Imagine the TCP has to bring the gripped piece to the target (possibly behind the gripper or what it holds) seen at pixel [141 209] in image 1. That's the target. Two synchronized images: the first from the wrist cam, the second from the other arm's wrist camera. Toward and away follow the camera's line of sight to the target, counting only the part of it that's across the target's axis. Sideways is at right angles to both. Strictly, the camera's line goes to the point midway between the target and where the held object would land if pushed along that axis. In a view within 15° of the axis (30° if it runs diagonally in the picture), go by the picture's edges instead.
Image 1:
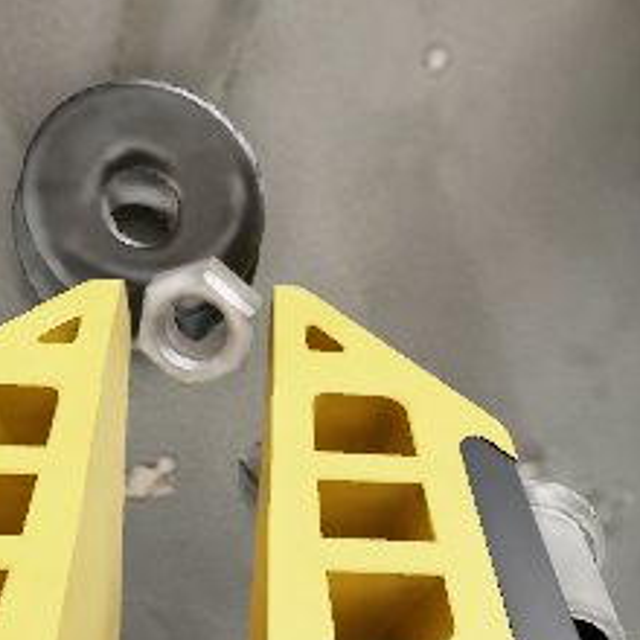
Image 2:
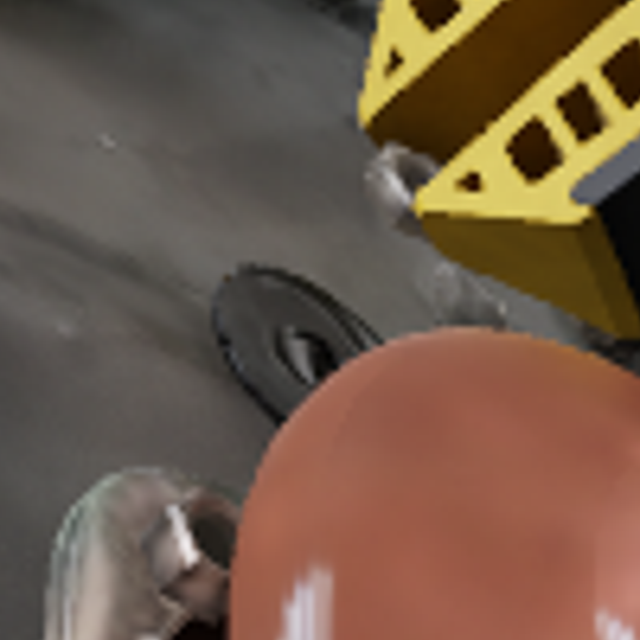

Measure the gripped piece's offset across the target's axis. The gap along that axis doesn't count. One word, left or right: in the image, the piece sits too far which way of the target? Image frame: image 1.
right
